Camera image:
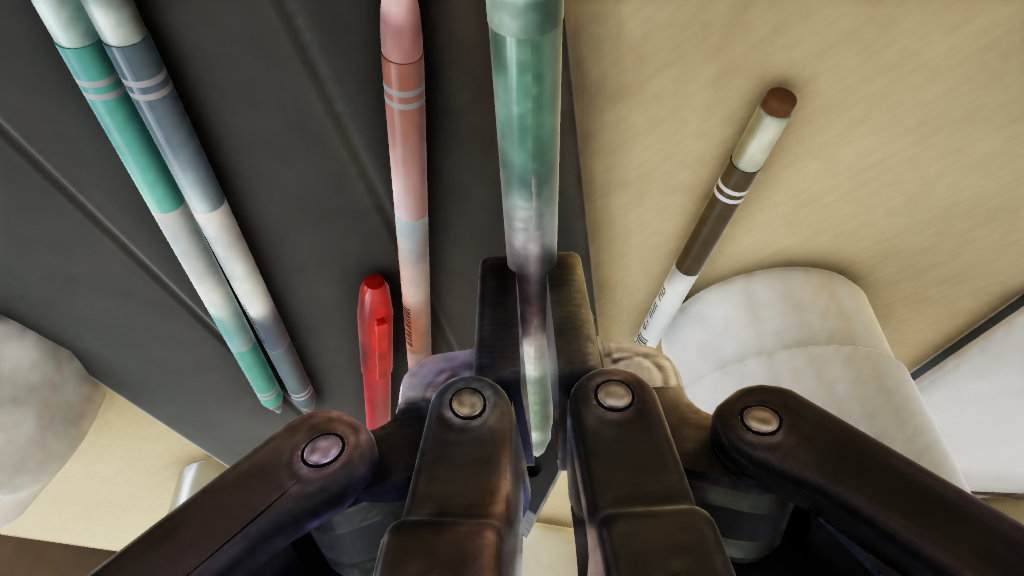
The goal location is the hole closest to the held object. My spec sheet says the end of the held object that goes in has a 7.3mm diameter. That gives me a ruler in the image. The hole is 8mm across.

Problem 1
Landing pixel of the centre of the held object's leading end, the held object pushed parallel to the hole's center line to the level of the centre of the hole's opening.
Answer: [531, 473]
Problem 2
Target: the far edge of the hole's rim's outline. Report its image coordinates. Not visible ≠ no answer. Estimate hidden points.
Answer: [533, 455]
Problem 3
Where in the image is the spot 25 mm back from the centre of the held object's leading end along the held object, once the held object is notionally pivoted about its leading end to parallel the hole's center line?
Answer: [547, 421]
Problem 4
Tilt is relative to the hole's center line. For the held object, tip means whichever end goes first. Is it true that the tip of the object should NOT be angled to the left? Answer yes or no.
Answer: no
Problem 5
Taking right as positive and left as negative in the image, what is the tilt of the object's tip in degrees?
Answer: 7°
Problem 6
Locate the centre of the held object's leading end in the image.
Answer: [537, 454]
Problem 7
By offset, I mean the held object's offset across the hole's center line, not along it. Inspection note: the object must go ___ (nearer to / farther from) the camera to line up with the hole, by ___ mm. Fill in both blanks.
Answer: Farther from, 2.5 mm
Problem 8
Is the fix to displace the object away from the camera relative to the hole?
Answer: Yes
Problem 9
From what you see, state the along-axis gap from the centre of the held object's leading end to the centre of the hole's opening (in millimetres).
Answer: 17.4 mm
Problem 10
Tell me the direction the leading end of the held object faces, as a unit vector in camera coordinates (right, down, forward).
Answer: [0.04, 0.59, 0.81]
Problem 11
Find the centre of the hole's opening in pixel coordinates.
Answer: [530, 465]
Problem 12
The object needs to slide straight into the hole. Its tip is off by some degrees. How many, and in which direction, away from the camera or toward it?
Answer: 3 degrees, away from the camera.
